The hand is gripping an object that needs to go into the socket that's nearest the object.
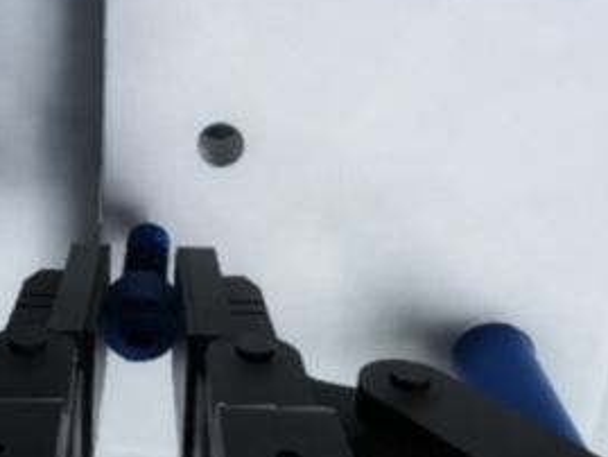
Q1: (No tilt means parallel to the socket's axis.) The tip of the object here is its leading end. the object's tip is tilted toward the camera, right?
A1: yes
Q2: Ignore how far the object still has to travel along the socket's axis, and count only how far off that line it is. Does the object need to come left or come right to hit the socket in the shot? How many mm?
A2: Right, 13 mm
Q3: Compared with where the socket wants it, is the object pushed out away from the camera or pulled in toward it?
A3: Pushed out
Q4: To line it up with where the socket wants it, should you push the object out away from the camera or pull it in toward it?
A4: Pull in
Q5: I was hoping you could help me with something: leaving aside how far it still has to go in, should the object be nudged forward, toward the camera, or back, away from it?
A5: forward
